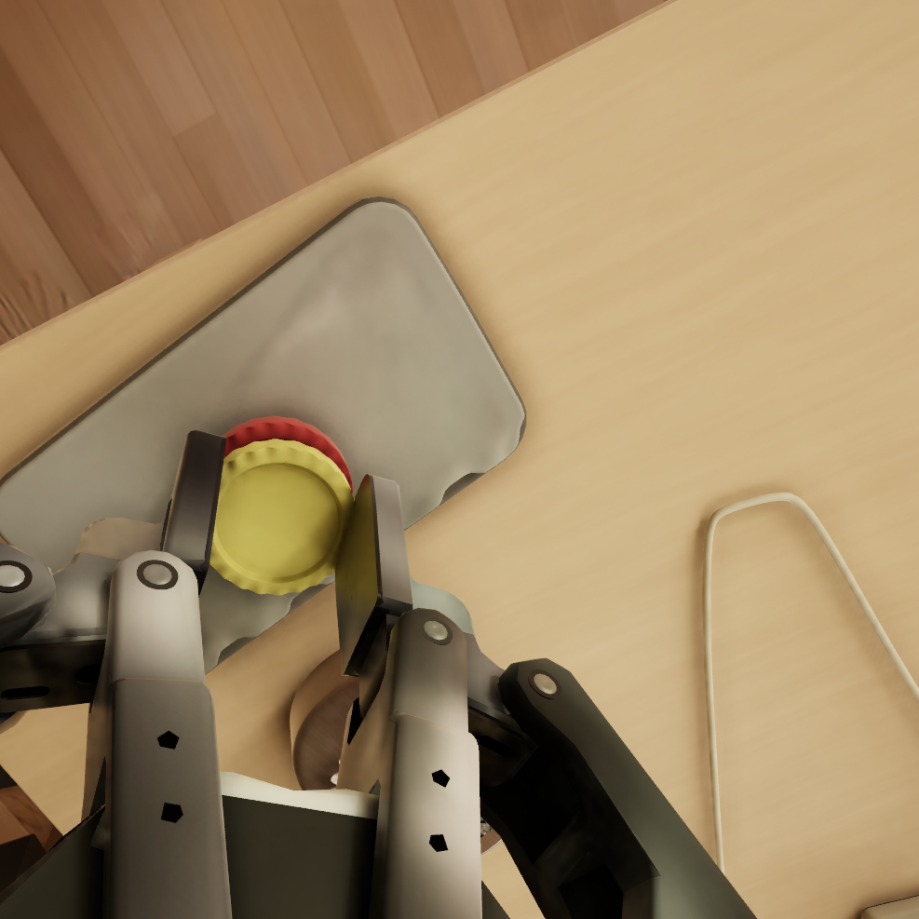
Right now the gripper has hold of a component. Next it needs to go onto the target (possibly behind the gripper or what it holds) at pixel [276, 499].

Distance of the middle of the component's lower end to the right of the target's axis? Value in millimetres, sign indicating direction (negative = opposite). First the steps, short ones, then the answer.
Leading end at [276, 513], target at [276, 499]
Gap along the axis ≈ 1.7 mm
Pushed straight on, it lands at [276, 510]
Its miss has a component of 1.5 px to the left
Scale that way ≈ 4.89 px/mm
Offset = 1.5 / 4.89 = 0.3 mm
Answer: -0.3

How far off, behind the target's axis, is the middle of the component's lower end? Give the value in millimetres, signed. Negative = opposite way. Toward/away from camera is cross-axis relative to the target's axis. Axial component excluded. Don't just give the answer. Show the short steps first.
Leading end at [276, 513], target at [276, 499]
Gap along the axis ≈ 1.7 mm
Pushed straight on, it lands at [276, 510]
Its miss has a component of 11.2 px away from the viewer
Scale that way ≈ 4.57 px/mm
Offset = 11.2 / 4.57 = 2.5 mm
Answer: 2.5

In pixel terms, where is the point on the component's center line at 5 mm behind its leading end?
[277, 523]

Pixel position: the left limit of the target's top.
[197, 506]

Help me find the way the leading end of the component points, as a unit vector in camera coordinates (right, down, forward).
[-0.17, -0.42, 0.89]

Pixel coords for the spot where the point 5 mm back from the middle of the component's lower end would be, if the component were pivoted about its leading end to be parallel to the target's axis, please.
[277, 522]

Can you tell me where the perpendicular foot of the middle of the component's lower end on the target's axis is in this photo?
[276, 502]

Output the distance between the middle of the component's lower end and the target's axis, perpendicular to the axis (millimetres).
2.5 mm

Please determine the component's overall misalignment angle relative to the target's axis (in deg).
2°
